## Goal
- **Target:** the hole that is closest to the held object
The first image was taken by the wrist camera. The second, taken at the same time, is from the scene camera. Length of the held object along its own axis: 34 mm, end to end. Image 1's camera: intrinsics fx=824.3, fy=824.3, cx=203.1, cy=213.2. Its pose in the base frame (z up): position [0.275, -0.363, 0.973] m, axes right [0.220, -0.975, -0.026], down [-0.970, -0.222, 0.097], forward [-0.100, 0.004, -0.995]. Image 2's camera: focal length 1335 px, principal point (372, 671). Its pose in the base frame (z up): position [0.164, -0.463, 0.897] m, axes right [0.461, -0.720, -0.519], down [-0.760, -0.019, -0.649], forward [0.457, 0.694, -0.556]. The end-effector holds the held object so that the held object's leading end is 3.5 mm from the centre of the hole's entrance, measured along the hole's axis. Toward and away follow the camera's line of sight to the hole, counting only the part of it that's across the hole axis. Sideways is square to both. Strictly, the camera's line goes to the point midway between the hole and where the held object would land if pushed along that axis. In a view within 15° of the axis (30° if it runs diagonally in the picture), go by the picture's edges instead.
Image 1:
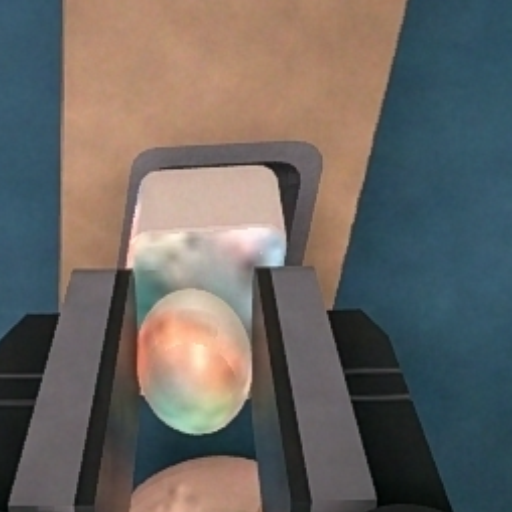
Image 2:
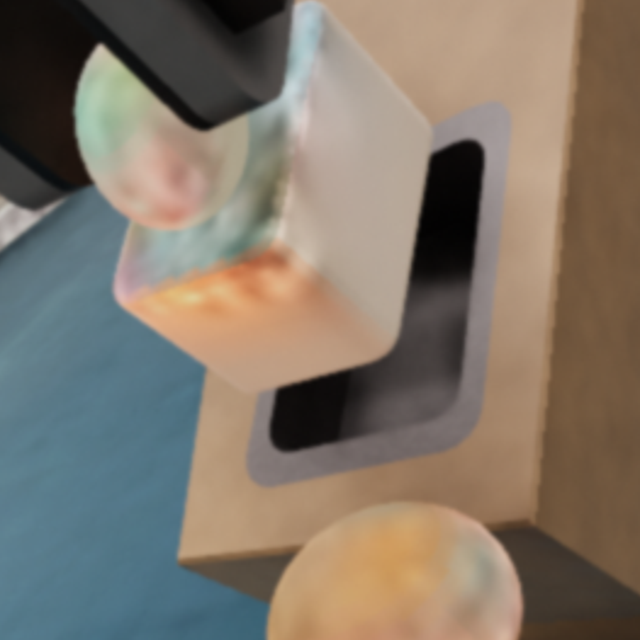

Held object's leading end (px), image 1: (196, 242)
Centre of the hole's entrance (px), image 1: (210, 244)
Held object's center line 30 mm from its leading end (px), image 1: (192, 370)
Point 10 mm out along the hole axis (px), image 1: (210, 284)
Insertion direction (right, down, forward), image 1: [0.01, -0.55, 0.84]
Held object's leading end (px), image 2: (338, 264)
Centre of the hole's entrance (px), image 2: (373, 298)
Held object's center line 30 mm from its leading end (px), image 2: (131, 80)
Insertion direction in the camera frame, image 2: [0.58, 0.23, 0.78]
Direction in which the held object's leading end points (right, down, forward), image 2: [0.58, 0.31, 0.75]
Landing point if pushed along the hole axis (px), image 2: (358, 280)
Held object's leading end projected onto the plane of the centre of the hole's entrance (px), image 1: (197, 229)

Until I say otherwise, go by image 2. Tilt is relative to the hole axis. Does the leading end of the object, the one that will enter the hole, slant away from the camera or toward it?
toward

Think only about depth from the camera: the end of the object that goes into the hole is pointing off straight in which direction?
Toward the camera

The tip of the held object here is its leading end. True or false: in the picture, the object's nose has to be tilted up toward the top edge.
True

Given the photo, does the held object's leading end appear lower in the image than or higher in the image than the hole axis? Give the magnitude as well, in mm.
Higher, 0.5 mm

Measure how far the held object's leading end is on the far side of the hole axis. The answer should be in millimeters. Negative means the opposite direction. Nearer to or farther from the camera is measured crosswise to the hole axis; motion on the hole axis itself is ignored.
3.5

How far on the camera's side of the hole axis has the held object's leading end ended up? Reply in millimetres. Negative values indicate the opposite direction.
-3.5
